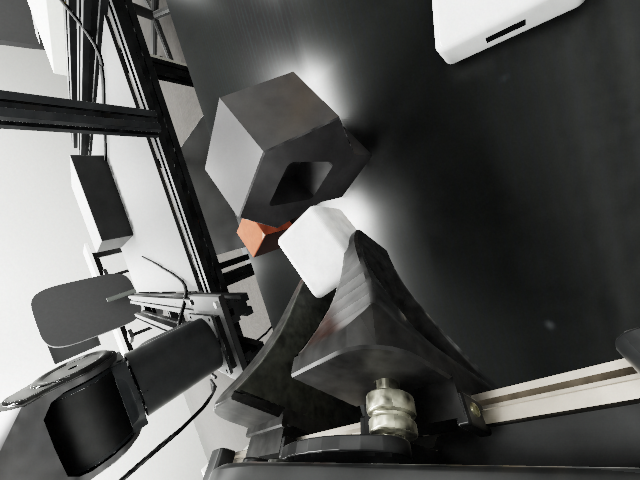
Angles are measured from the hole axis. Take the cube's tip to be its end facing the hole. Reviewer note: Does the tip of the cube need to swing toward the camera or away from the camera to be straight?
The tip needs to swing 3° away from the camera.
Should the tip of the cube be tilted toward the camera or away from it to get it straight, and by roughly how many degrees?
Away from the camera, 3°
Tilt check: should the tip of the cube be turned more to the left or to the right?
left
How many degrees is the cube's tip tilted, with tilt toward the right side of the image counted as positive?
2°
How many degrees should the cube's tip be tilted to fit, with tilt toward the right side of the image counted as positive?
-2°
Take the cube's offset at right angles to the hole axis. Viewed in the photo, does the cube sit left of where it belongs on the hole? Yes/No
Yes
